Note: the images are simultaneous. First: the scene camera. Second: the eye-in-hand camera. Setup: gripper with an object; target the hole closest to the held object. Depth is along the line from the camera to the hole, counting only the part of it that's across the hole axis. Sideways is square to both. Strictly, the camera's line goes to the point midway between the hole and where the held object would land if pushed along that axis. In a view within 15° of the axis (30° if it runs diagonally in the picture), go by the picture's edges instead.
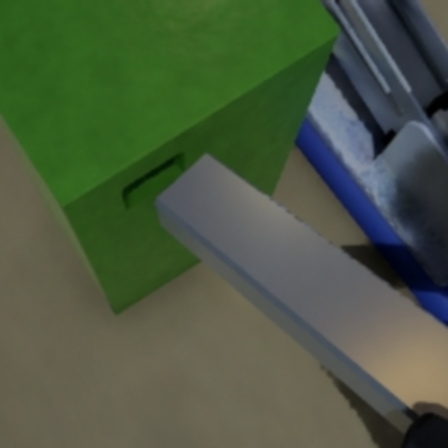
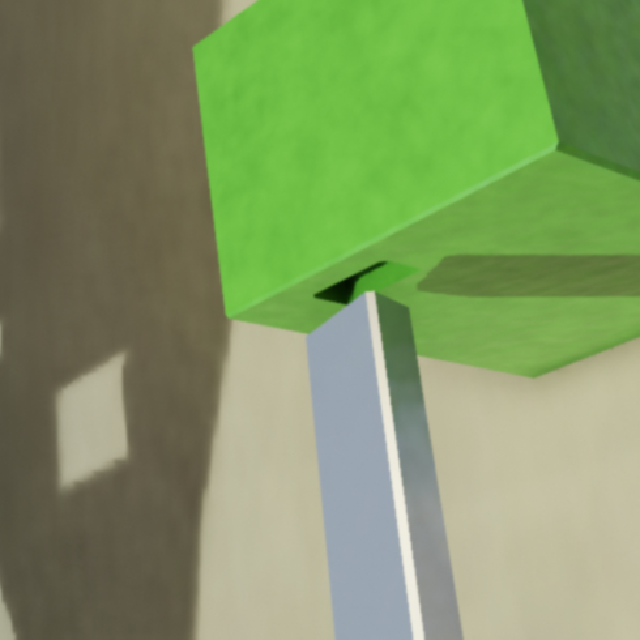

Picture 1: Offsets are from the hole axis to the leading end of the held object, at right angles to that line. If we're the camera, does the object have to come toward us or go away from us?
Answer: away from us
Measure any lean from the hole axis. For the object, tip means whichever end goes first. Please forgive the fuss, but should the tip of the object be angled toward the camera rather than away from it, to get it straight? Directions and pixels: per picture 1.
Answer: Yes
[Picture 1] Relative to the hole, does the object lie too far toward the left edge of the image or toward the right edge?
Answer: It lies too far toward the right edge.
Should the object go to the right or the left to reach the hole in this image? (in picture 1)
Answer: The left
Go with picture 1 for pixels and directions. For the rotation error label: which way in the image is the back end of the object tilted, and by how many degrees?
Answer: Right, 14°
